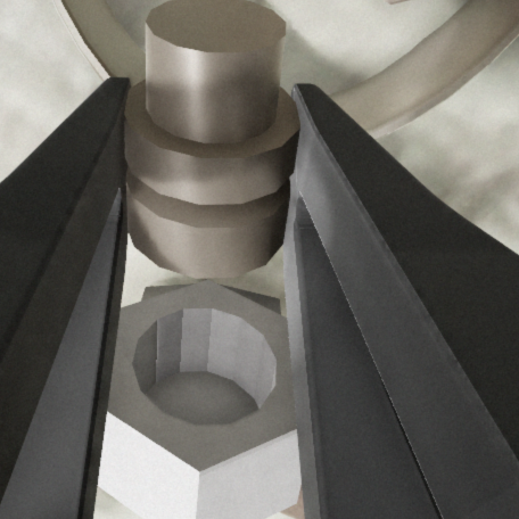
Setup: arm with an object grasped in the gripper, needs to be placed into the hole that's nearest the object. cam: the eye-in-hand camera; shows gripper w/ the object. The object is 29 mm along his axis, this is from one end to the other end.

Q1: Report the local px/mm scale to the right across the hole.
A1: 5.9
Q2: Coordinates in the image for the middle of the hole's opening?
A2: (204, 361)
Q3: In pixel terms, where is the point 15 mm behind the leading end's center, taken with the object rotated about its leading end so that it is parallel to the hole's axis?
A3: (211, 127)
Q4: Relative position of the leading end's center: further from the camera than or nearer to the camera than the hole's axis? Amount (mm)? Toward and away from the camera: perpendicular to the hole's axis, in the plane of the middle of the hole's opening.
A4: nearer, 5.3 mm
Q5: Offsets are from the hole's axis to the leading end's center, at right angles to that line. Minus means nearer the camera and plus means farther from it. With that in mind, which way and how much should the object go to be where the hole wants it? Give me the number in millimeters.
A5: +5.3 mm
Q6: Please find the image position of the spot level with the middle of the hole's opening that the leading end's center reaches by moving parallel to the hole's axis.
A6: (193, 386)
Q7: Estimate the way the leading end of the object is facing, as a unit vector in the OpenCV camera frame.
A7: [-0.03, 0.83, 0.55]
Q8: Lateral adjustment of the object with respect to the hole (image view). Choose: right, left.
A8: Right
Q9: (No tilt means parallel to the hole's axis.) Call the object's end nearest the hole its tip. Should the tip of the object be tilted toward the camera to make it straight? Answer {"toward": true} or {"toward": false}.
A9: {"toward": true}
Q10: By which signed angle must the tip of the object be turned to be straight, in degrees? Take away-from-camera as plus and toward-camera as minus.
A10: -1.6°
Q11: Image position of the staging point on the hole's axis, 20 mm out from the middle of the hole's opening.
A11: (211, 274)
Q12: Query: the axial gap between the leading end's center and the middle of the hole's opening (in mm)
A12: 34.4 mm
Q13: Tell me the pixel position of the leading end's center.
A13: (204, 221)
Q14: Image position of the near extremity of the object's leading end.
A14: (199, 279)
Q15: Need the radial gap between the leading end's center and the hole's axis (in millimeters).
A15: 5.5 mm
